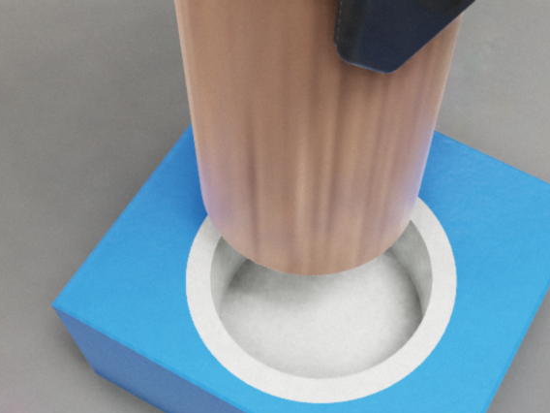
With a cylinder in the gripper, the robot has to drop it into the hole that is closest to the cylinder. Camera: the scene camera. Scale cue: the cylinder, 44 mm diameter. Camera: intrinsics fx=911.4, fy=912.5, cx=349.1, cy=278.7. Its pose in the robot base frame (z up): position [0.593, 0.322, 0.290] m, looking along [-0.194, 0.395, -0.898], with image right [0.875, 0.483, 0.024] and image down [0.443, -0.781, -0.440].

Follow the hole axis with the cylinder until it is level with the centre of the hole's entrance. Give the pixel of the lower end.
(310, 201)

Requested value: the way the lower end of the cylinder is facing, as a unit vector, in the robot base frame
[-0.03, -0.04, -1.00]

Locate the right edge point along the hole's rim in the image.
(432, 271)

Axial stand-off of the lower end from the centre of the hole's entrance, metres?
0.0080 m

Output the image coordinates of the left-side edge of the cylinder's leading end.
(201, 179)

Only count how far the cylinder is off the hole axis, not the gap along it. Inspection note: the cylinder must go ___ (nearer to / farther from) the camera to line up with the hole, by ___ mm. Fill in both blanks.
Nearer to, 17.2 mm

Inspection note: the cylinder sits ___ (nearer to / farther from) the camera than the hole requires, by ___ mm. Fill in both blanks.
Farther from, 17.2 mm

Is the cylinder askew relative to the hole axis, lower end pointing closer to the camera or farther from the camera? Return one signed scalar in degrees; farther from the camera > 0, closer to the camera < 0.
-1

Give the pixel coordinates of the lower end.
(310, 180)

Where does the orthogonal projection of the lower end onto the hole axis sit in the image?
(321, 255)

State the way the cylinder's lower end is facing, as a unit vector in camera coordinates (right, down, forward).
[-0.07, 0.46, 0.89]

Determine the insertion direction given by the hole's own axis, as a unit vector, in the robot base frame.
[0.00, 0.00, -1.00]

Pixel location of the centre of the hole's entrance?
(321, 273)

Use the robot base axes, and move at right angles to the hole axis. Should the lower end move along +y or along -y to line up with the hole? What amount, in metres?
0.0138 m -y

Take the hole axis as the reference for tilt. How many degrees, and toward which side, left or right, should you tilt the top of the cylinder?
3 degrees, left

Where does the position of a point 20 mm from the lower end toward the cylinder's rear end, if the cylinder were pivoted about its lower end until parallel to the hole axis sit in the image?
(308, 122)

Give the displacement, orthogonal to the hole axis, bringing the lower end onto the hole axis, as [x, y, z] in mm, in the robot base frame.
[10.5, -13.8, 0.0]
